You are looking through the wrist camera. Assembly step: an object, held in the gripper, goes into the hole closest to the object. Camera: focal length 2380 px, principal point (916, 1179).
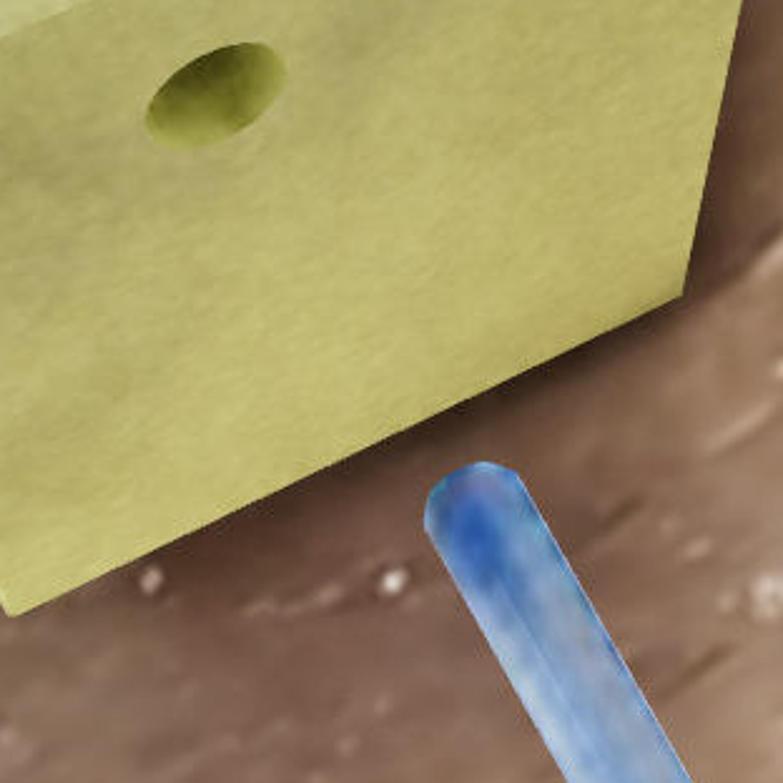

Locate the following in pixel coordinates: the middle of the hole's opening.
(216, 97)
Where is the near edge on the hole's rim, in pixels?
(193, 59)
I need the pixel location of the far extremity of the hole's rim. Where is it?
(237, 133)
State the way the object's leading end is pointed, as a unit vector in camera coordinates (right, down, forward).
[-0.49, -0.87, 0.06]
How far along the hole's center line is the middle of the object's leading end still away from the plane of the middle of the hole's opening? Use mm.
32 mm
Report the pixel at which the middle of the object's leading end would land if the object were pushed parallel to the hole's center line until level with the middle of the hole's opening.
(239, 114)
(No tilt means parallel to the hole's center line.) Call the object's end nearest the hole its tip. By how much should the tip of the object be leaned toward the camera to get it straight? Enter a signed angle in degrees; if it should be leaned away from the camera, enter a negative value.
3°
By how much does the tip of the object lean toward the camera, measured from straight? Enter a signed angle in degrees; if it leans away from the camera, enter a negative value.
-3°
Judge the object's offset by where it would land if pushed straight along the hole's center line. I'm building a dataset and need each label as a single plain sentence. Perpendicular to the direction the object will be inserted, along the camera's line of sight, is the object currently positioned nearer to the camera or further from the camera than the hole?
It is positioned further from the camera.
